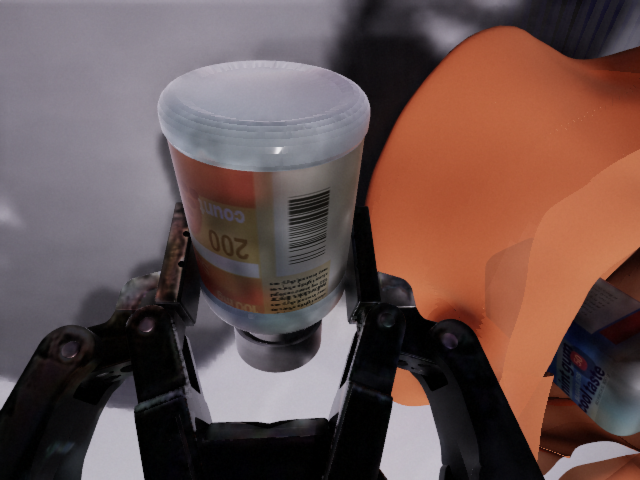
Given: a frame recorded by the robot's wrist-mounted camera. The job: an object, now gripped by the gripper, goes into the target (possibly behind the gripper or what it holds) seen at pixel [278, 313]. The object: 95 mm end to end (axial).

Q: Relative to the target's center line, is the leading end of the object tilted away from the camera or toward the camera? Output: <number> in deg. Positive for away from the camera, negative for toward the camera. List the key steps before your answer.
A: If it were straight, the object would be seen about 49° from end-on
It's seen about 38° from end-on
Its back end leans 49 - 38 = 11° toward the camera, so its leading end points away from the camera
Answer: 11
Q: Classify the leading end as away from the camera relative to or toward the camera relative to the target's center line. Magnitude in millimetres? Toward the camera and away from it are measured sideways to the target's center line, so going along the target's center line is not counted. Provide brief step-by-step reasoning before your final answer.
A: Leading end at x=277, y=310, target at x=278, y=313
Gap along the axis ≈ 3.6 mm
Pushed straight in, it lands at x=277, y=317
Its miss has a component of 3.3 px toward the camera
Scale that way ≈ 1.53 px/mm
Offset = 3.3 / 1.53 = 2.2 mm
Answer: 2.2 mm toward
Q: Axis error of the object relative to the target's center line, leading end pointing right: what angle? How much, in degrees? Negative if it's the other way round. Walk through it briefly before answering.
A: Leading end at x=277, y=310
50 mm back along its center line: x=272, y=219
If it were straight, that would be at x=273, y=205
The difference has a component of 1.0 px left
At about 2.84 px/mm, that's 1.0 / 2.84 = 0.4 mm
Its back end leans asin(0.4 / 50) = 0° that way
Answer: 0
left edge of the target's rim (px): x=236, y=316
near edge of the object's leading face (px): x=278, y=341
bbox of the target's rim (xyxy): [237, 289, 318, 344]
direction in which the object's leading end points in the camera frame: [-0.05, 0.75, 0.65]
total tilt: 11 degrees
